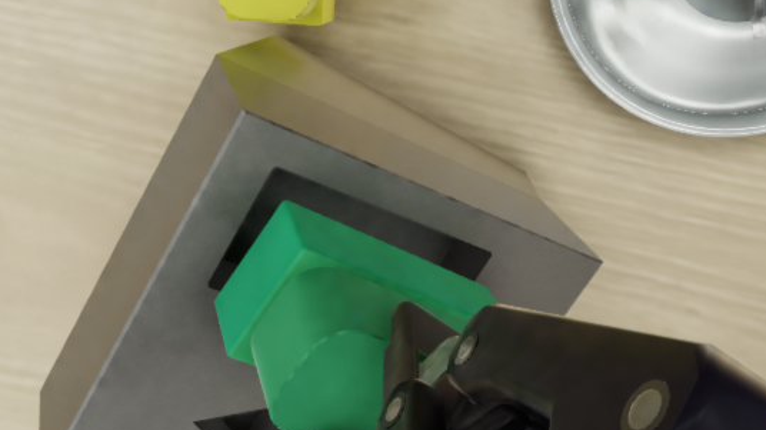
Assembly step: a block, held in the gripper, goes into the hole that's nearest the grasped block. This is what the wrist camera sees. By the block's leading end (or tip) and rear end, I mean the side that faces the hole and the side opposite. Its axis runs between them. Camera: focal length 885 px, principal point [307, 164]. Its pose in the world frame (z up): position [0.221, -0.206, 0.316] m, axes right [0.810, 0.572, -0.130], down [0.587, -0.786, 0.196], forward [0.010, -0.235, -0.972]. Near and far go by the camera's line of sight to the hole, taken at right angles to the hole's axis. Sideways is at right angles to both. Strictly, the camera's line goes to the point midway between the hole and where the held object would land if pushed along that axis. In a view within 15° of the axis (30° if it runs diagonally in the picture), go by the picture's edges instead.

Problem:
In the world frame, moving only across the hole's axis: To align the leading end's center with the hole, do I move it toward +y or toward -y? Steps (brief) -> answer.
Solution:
Move to the right ≈ 2.8 mm, along [0.44, 0.87, -0.22]
Move further from the camera ≈ 0.4 mm, along [0.78, -0.49, -0.40]
y: 2.8 × 0.87 + 0.4 × -0.49 = 2.2 mm
So: +y
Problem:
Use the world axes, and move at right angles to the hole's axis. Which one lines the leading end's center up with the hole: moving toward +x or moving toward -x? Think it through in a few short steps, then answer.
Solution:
Move to the right ≈ 2.8 mm, along [0.44, 0.87, -0.22]
Move further from the camera ≈ 0.4 mm, along [0.78, -0.49, -0.40]
x: 2.8 × 0.44 + 0.4 × 0.78 = 1.5 mm
So: +x
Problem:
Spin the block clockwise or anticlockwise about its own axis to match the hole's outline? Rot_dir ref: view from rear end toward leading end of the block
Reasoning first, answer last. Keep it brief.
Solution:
Across its leading end, its midline runs from [321, 341] to [393, 246]
Matched to the hole, that would run from [324, 342] to [391, 245]
So it's rolled about 3° clockwise
So: Anticlockwise
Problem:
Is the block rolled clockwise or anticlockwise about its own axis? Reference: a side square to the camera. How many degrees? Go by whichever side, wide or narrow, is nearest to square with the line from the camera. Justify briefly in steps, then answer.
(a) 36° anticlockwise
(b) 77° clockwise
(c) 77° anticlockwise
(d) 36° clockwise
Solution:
Across its leading end, its midline runs from [321, 341] to [393, 246]
Square to the camera, that would run from [297, 322] to [415, 267]
So it's rolled about 36° anticlockwise
So: a
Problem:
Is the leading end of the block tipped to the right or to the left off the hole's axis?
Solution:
Right
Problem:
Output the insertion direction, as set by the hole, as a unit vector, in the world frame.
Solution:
[-0.45, 0.00, -0.89]
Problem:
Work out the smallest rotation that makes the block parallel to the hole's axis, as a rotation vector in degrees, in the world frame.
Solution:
[-3, -2, 2]
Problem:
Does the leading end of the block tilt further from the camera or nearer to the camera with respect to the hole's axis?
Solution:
Nearer
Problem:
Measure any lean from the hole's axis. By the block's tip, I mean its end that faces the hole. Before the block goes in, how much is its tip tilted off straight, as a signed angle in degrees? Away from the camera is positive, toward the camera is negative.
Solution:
-3°
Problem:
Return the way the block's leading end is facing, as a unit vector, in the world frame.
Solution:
[-0.48, 0.06, -0.88]
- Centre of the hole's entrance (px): [355, 269]
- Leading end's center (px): [356, 295]
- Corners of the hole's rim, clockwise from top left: [274, 165], [494, 253], [423, 356], [205, 286]
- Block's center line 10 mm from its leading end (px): [369, 321]
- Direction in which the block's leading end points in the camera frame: [-0.24, -0.50, 0.83]
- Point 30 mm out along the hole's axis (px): [396, 342]
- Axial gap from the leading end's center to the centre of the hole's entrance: 9.6 mm
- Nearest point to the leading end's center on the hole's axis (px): [367, 290]
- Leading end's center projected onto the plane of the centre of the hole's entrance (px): [345, 273]
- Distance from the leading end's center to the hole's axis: 2.8 mm
